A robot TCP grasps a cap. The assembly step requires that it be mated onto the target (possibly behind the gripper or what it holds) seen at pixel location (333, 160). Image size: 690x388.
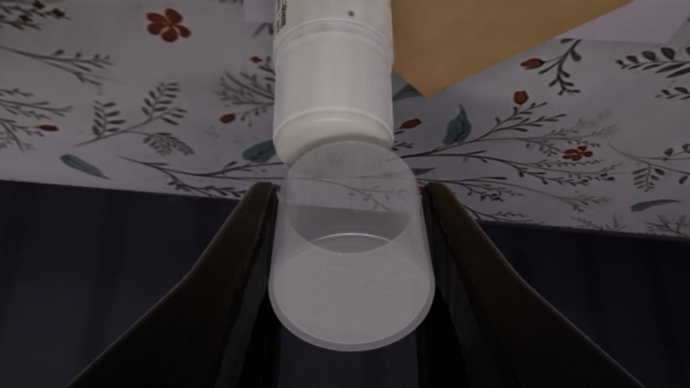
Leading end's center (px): [349, 201]
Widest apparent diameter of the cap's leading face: 140 px
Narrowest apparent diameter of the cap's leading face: 116 px
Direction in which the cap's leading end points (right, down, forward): [-0.01, -0.56, 0.83]
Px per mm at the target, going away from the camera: 2.6
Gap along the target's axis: 8.6 mm
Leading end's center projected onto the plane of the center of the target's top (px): [349, 161]
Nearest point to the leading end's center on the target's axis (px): [333, 200]

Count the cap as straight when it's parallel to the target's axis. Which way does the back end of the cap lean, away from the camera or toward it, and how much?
Toward the camera, 29.4 degrees.

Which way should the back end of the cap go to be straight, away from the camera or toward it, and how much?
Away from the camera, 29.4 degrees.
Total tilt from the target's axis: 29.4 deg
